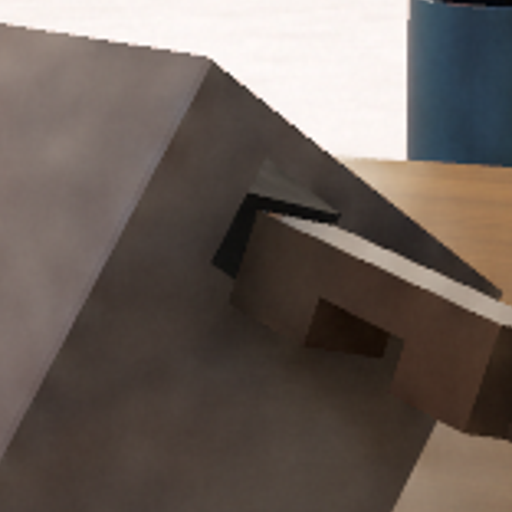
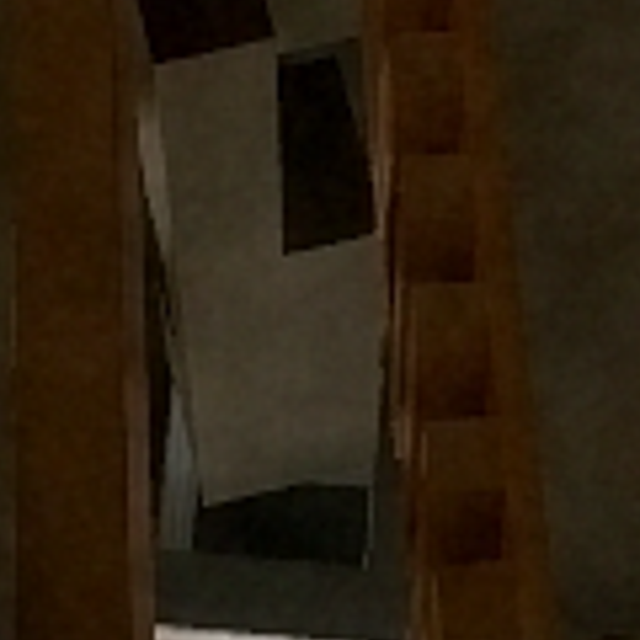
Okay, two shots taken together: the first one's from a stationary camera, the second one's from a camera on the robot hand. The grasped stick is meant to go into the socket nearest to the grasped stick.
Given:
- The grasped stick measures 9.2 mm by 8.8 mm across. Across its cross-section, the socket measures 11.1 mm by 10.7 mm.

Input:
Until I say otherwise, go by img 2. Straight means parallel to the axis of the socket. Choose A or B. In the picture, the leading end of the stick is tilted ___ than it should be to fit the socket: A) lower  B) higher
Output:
A

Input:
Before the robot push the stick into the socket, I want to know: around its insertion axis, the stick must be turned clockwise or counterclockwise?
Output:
Clockwise

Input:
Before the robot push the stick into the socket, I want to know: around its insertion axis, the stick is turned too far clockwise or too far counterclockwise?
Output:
Too far counterclockwise

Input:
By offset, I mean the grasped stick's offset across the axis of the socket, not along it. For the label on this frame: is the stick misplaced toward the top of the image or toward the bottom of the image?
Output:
Top

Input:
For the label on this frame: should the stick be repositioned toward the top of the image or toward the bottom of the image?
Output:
Bottom
